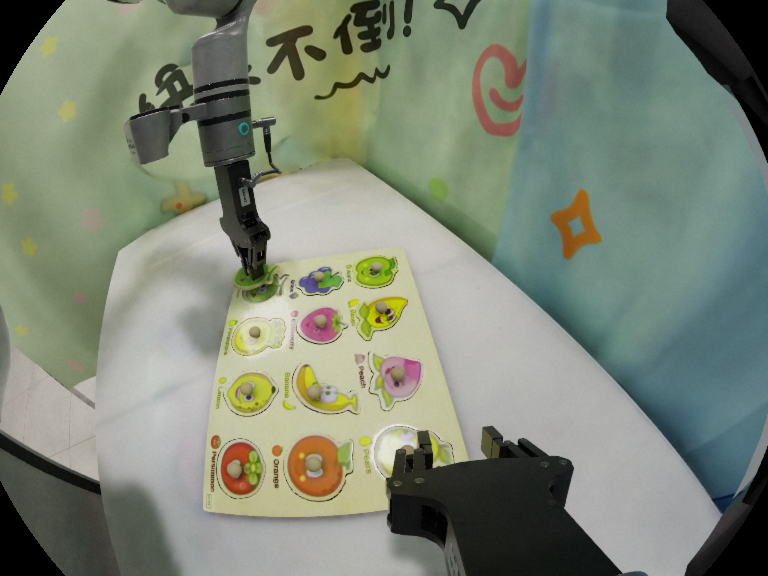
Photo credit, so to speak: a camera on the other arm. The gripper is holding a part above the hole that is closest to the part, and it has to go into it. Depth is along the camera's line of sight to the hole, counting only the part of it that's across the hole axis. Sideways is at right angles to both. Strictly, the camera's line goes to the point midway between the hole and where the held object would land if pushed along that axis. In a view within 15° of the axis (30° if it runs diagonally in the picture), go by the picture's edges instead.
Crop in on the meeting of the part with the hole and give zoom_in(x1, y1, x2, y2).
zoom_in(210, 220, 320, 330)
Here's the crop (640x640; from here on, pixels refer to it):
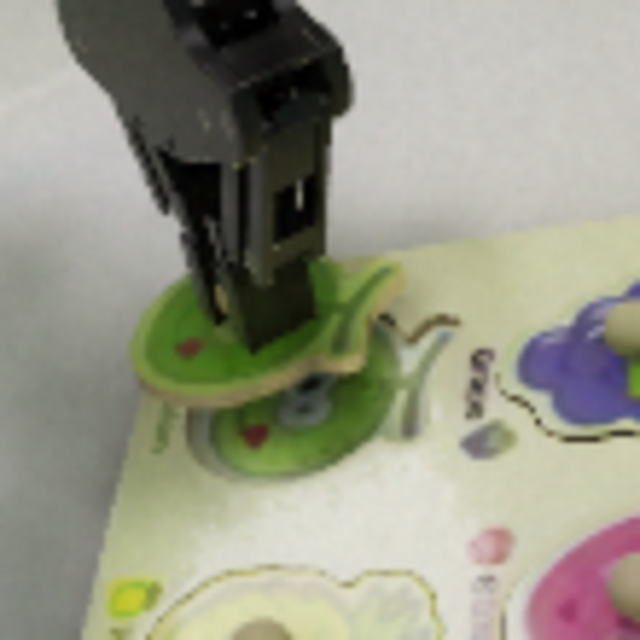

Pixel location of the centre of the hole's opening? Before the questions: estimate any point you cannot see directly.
[323, 382]

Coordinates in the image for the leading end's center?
[271, 326]

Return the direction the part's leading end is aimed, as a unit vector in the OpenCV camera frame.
[0.00, 0.78, 0.62]

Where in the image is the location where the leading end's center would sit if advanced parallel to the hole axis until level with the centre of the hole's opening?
[279, 345]

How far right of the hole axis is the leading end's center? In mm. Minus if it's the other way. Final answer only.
-5.6

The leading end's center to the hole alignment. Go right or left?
Right

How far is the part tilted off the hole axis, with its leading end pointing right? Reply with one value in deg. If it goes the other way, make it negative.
-5

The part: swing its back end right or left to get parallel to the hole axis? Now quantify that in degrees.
5° left

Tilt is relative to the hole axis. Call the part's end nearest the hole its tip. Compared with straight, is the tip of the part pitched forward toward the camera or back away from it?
The tip is pitched forward toward the camera.

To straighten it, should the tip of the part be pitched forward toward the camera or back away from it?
The tip should be pitched back away from the camera.

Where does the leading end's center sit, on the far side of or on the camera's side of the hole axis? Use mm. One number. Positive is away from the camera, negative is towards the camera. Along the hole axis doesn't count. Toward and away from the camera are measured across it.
17.7

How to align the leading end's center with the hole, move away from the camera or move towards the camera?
Towards
